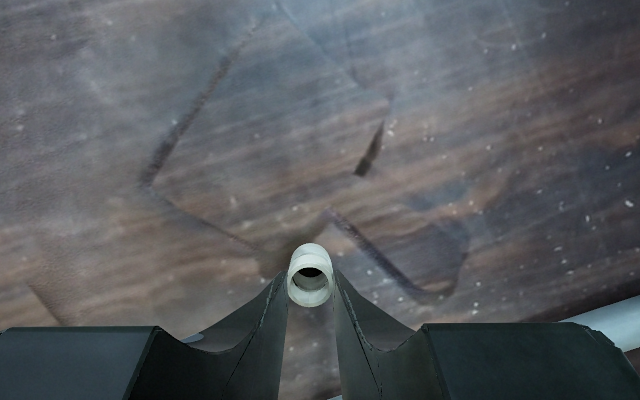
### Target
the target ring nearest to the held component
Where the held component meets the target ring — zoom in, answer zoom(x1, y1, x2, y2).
zoom(240, 230, 340, 330)
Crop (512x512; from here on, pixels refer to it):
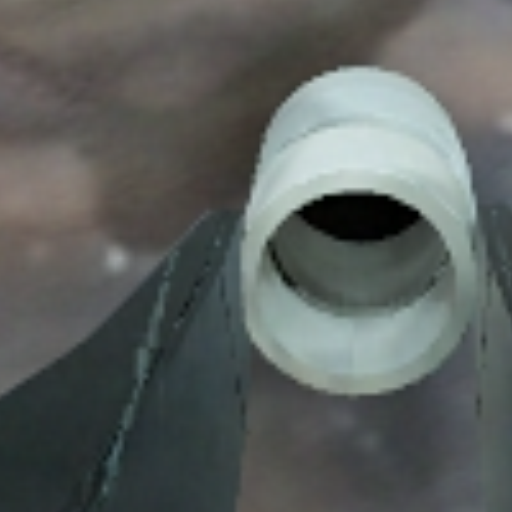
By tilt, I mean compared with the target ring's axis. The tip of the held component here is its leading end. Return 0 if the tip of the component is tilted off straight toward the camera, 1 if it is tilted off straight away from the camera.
0
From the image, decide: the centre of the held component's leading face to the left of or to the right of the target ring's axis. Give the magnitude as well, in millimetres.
Left, 0.2 mm
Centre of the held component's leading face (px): [359, 232]
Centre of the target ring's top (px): [361, 222]
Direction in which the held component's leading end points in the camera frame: [0.00, -0.19, 0.98]
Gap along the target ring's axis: 2.0 mm
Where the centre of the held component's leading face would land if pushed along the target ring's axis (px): [359, 224]
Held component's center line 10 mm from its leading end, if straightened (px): [357, 273]
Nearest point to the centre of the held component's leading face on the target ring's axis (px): [361, 229]
